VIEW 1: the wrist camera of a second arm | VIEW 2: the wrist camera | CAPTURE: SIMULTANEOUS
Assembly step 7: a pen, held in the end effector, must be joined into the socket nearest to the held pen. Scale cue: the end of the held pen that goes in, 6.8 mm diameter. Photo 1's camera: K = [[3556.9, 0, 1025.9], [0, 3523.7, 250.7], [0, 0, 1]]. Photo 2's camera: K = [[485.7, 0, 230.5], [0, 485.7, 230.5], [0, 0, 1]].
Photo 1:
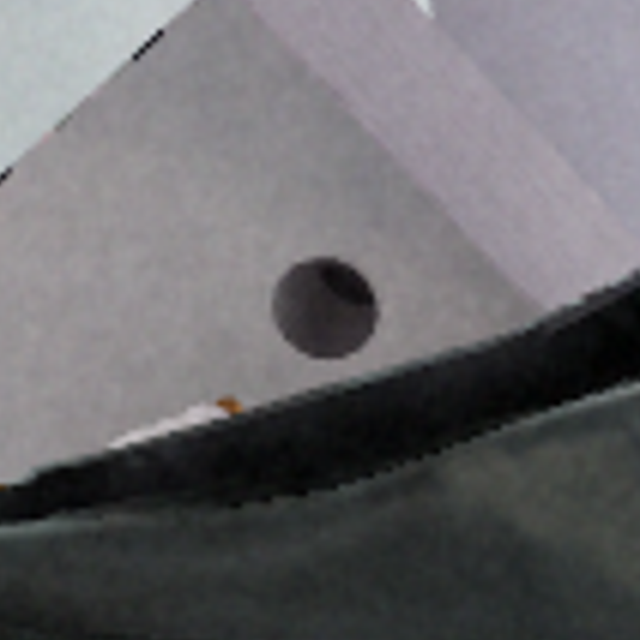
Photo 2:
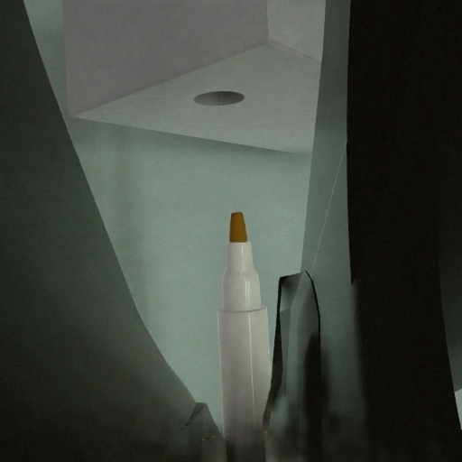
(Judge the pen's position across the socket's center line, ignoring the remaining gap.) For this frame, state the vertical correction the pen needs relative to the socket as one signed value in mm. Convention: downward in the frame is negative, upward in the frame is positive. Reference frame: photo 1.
+2.1 mm

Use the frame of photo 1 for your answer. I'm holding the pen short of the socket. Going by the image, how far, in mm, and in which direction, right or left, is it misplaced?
2.6 mm, left

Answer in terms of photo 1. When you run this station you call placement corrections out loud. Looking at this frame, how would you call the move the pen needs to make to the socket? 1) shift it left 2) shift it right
2

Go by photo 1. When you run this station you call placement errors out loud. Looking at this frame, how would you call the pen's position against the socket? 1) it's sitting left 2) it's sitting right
1
